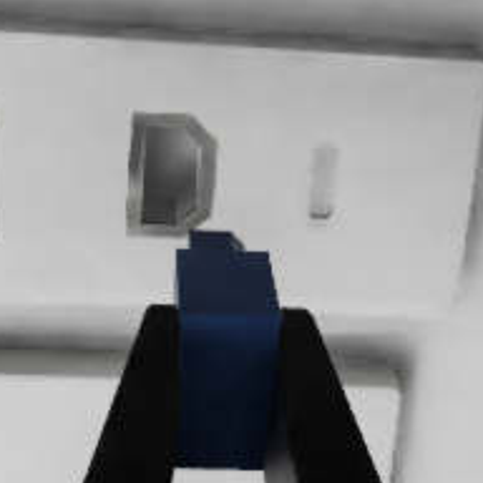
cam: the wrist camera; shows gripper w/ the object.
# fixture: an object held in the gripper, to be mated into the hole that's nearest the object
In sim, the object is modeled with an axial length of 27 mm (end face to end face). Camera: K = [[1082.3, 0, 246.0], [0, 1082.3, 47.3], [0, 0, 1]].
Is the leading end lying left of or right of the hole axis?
right

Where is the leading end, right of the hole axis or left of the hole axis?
right

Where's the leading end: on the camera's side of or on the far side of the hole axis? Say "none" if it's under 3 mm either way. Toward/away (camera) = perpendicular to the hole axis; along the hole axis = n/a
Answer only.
none

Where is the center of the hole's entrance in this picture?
(171, 177)

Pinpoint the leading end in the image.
(213, 284)

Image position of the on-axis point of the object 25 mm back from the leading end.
(223, 385)

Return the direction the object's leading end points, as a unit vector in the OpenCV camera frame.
[-0.08, -0.28, 0.96]

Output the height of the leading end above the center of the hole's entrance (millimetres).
39 mm

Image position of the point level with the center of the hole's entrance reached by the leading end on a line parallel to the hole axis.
(203, 177)
